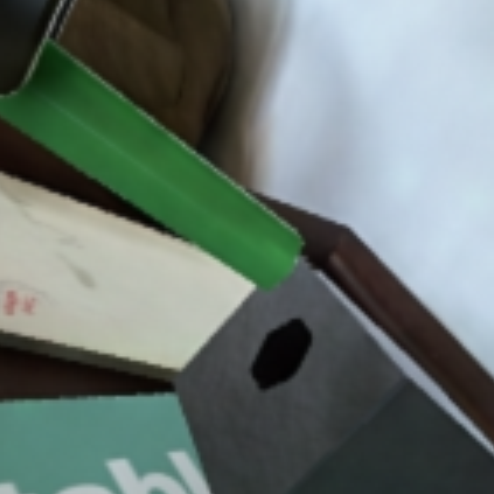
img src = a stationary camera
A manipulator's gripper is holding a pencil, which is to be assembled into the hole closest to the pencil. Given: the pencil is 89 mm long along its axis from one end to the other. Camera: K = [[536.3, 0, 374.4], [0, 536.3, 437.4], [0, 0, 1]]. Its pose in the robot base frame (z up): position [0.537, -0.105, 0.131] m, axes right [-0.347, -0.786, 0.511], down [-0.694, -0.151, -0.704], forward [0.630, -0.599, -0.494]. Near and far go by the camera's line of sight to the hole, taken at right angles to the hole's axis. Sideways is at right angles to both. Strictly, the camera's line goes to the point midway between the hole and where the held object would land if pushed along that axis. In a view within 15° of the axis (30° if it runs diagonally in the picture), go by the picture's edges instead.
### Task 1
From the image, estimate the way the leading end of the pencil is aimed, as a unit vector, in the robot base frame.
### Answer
[-0.09, -0.97, -0.22]
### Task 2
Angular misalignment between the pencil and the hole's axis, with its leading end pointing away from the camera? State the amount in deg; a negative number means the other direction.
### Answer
-7
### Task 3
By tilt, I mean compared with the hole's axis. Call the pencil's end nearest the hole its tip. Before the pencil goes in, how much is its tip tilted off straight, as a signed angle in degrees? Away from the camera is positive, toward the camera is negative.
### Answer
-7°
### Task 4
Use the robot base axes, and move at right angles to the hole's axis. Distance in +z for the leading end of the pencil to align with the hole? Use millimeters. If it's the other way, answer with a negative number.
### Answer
-10
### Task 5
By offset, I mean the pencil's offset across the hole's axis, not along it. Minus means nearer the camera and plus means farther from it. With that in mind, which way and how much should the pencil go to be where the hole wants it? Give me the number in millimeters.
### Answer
+5 mm
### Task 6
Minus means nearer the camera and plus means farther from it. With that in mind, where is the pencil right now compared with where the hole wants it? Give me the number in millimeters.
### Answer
-5 mm
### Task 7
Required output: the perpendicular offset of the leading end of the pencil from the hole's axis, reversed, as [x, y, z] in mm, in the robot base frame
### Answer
[1.7, 3.8, -10.2]
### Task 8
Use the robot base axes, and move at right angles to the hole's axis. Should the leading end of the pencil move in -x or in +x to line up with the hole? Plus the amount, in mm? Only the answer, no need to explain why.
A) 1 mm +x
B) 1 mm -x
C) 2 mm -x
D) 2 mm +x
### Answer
D
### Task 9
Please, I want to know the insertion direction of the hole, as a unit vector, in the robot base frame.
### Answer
[0.00, -0.94, -0.35]
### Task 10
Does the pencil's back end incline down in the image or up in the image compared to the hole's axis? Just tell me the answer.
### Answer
Down
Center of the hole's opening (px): (280, 353)
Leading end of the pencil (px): (282, 261)
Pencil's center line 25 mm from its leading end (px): (79, 116)
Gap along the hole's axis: 11 mm
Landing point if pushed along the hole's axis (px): (336, 311)
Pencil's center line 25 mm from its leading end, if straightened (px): (97, 94)
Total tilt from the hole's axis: 9°
